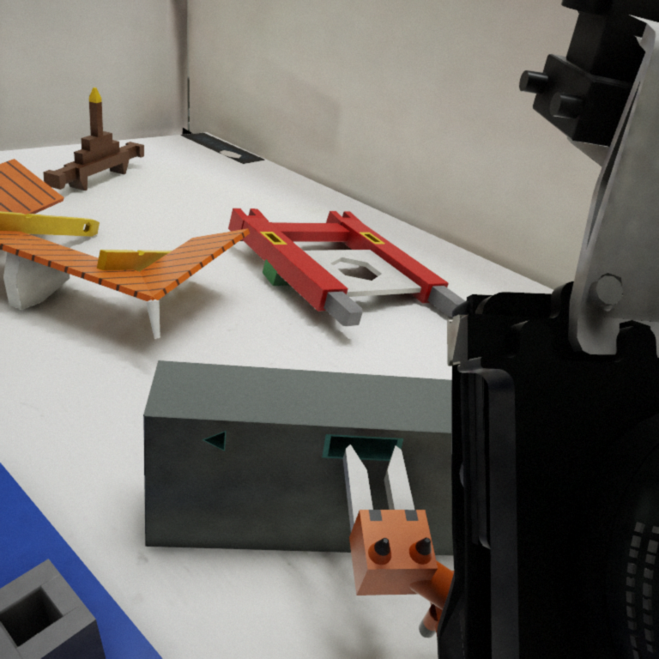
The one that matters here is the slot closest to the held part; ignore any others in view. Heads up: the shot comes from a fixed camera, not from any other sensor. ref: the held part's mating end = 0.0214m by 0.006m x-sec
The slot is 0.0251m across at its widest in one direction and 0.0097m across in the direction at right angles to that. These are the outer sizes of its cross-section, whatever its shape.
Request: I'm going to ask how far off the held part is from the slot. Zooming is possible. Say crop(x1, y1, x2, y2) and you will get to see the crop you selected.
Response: crop(240, 379, 520, 659)
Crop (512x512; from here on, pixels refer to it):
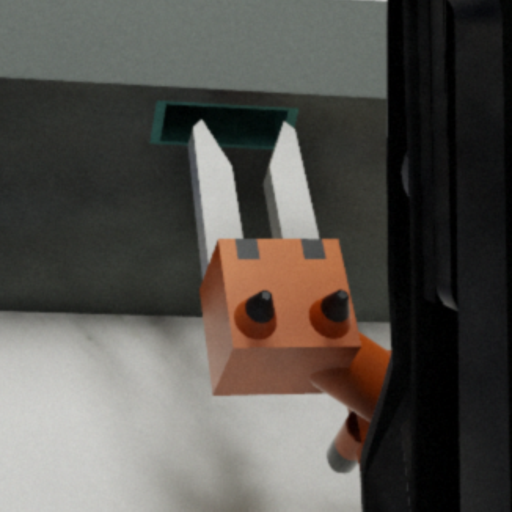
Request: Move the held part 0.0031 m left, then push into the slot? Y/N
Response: No. Swing the held part's back end 14.0° to the near side, pivoting on its leading end. Then make that move, and push it straight in.
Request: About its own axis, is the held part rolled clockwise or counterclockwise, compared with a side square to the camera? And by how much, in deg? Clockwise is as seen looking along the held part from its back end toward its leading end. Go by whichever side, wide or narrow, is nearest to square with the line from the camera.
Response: clockwise, 17.3°
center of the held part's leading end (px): (240, 128)
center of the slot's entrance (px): (224, 125)
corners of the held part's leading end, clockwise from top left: (194, 118), (290, 120), (284, 138), (189, 136)
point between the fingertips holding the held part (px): (437, 426)
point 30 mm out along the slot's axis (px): (243, 235)
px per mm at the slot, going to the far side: 3.7
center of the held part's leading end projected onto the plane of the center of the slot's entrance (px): (239, 124)
